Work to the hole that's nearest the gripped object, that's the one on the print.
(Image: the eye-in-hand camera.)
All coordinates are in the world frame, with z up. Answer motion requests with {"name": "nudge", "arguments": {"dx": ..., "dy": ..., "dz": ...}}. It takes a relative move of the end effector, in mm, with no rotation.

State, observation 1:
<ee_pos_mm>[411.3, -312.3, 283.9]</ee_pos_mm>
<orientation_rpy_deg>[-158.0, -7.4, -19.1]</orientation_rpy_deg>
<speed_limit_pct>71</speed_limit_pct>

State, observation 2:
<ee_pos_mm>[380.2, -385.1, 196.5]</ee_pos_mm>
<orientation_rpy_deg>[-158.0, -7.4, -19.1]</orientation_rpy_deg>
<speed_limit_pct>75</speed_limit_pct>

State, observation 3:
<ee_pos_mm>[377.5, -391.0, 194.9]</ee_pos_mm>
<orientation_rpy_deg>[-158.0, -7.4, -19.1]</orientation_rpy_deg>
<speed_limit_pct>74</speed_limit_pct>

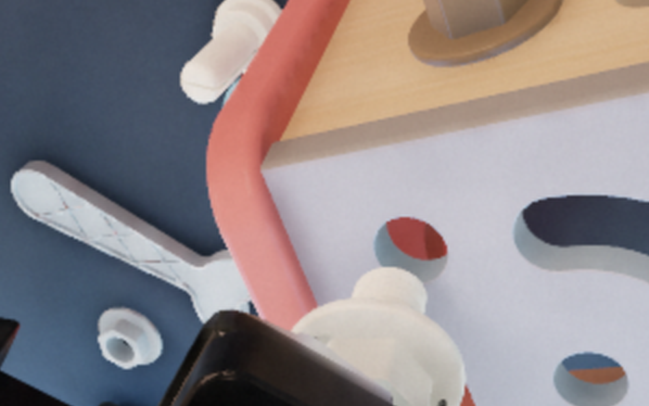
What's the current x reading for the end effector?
377.5

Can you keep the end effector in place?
{"name": "nudge", "arguments": {"dx": 0.0, "dy": 0.0, "dz": 0.0}}
